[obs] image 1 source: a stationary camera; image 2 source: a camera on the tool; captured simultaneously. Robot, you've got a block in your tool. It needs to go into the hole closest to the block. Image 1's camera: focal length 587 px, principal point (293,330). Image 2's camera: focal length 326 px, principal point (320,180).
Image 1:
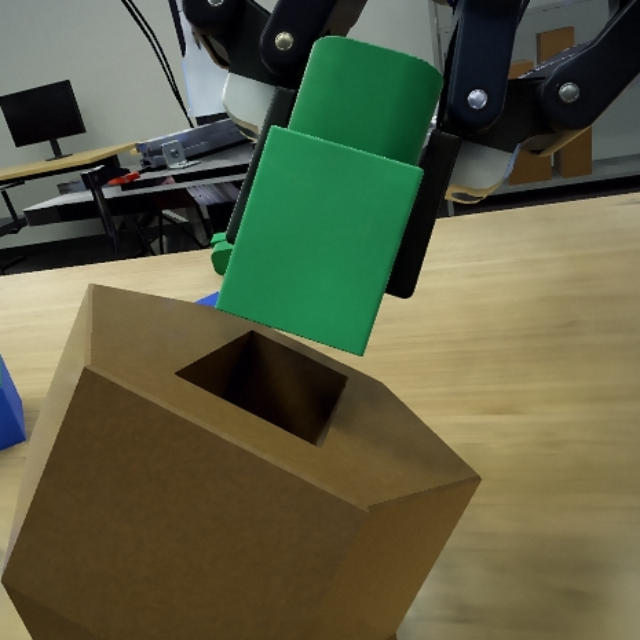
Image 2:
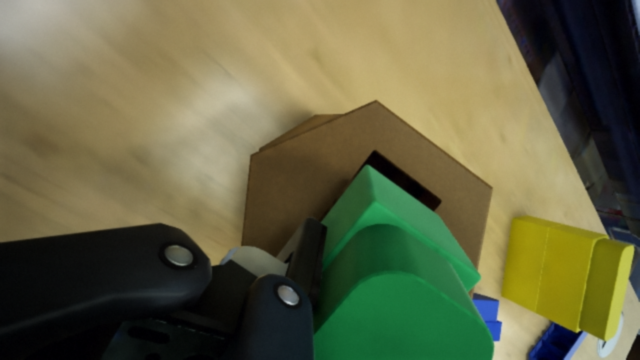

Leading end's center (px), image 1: (303,327)
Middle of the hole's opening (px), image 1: (279,375)
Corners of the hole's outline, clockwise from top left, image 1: (173,373), (252,329), (349,377), (321,448)
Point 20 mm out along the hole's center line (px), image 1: (312,302)
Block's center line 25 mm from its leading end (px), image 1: (333,231)
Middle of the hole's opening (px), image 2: (356,238)
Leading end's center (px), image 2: (347,257)
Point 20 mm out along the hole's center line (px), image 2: (354,254)
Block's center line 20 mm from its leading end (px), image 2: (347,289)
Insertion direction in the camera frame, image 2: [0.14, -0.09, 0.99]
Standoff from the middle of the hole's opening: 0.0127 m
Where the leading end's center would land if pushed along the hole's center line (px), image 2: (349,247)
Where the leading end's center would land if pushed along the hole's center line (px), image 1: (282,372)
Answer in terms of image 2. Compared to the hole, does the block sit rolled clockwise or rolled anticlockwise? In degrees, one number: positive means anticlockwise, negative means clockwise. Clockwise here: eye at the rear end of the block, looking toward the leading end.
1
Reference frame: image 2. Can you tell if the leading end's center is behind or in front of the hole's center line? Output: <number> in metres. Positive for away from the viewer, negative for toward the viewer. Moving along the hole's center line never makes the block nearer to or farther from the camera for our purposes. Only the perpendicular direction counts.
0.0039
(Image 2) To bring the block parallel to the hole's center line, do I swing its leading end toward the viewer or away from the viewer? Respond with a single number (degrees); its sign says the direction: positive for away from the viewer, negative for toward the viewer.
10
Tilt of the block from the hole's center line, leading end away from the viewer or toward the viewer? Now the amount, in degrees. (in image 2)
10° toward
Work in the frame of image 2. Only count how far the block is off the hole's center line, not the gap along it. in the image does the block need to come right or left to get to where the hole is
right
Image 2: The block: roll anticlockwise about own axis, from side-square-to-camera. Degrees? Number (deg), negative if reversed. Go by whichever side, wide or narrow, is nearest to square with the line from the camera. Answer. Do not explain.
-35
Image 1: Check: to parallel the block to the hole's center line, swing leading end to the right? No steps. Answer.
No
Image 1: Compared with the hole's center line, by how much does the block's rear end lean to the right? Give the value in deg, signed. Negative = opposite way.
-7
